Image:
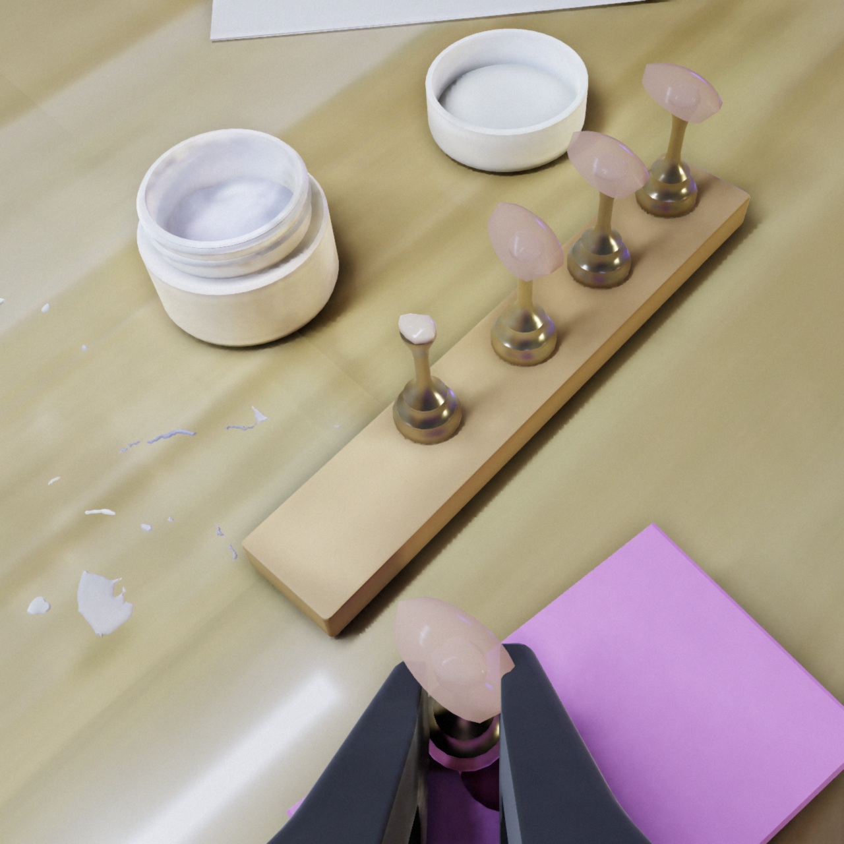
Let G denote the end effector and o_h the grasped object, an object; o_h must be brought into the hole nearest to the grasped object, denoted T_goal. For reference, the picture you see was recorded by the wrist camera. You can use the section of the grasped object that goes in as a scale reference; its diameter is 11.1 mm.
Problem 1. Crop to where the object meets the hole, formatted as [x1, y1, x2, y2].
[250, 514, 580, 844]
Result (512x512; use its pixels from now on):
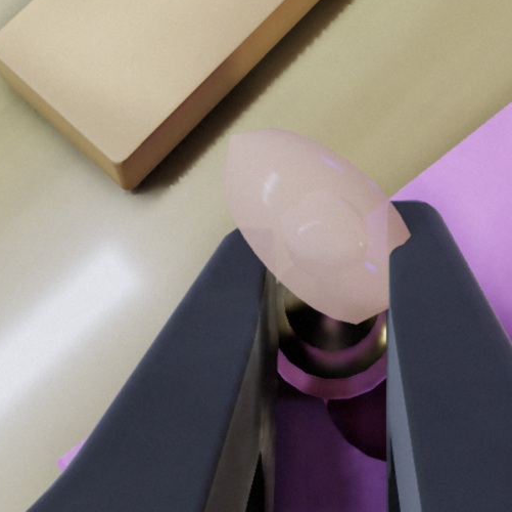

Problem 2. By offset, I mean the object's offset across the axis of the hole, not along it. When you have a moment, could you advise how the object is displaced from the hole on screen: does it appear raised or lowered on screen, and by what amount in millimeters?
Raised, 4.2 mm

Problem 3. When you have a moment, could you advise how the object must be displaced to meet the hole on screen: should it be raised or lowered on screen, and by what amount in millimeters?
Lowered, 4.2 mm

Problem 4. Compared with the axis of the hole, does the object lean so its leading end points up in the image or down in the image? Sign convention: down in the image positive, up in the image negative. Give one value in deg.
-1

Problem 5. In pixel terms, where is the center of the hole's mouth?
(399, 380)

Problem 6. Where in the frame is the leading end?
(334, 325)

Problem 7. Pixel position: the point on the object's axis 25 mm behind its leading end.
(323, 221)

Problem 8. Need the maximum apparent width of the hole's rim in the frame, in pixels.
163 px

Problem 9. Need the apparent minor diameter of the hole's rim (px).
155 px

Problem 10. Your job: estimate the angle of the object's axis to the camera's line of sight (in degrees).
14°

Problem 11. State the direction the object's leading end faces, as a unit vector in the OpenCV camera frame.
[0.06, 0.52, 0.85]

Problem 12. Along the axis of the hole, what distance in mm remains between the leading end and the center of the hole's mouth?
Unclear from nearly end-on: about 0 to 10 mm. A look from the side would settle it.

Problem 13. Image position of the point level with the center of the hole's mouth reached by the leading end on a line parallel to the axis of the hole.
(334, 326)
